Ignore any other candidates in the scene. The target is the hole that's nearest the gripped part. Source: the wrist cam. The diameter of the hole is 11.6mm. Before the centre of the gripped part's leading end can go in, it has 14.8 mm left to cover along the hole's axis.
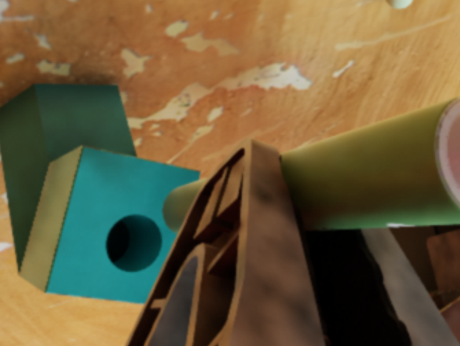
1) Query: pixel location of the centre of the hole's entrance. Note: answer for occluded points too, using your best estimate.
[134, 243]

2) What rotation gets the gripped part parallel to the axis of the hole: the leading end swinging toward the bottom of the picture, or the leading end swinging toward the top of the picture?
up

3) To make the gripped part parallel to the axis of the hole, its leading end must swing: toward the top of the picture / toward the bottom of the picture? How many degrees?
2.7° up

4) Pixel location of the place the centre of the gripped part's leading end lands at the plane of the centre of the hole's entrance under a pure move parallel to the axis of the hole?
[161, 211]

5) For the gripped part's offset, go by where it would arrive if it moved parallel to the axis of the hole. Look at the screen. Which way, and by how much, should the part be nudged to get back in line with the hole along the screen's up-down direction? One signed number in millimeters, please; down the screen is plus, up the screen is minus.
+7 mm

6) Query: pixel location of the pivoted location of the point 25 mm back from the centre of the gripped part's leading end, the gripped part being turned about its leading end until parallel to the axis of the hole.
[235, 208]

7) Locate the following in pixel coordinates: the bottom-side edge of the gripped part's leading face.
[182, 235]

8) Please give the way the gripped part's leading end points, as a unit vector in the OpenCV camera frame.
[-0.51, 0.24, 0.83]

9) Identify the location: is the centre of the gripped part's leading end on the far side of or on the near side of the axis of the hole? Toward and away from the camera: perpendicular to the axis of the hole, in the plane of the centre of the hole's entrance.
far side
